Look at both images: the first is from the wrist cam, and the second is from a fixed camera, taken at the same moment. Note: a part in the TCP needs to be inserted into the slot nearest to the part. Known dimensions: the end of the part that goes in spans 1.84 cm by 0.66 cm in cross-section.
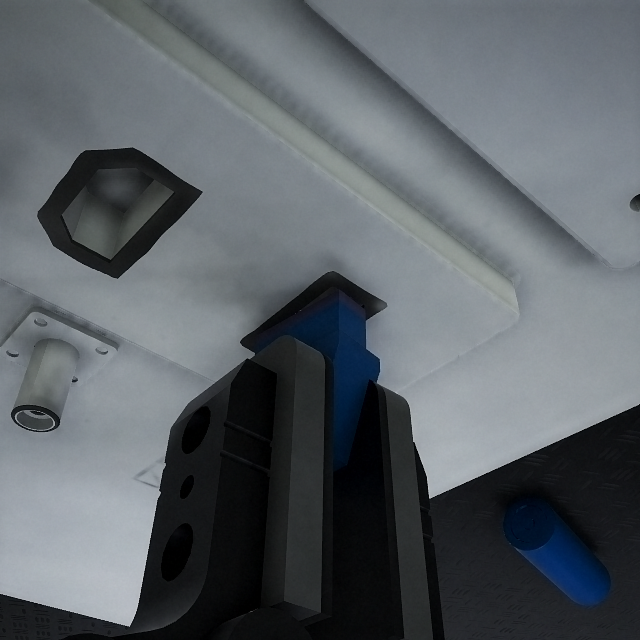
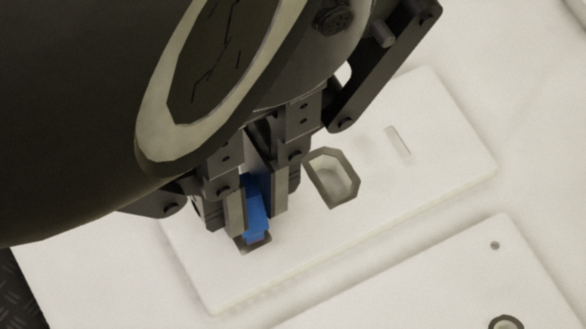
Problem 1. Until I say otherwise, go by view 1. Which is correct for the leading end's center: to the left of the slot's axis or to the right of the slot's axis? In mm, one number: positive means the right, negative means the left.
0
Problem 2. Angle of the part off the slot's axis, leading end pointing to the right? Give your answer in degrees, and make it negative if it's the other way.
+1
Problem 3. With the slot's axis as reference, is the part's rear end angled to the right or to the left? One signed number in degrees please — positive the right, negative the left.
-1
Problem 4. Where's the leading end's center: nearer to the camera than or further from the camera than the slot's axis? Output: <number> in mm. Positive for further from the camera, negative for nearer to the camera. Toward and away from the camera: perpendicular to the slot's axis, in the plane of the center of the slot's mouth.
-2
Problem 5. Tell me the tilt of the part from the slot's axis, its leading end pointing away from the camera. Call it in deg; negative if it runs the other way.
-1
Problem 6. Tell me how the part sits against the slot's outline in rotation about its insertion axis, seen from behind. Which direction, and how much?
Clockwise, 7 degrees
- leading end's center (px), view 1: x=309, y=323
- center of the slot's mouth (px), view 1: x=309, y=325
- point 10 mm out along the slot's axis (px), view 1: x=308, y=373
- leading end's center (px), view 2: x=246, y=220
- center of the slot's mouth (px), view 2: x=241, y=220
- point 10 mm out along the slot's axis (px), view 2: x=240, y=208
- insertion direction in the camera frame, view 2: [-0.01, 0.46, 0.89]
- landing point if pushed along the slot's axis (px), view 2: x=246, y=221
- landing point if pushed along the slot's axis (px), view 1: x=309, y=317
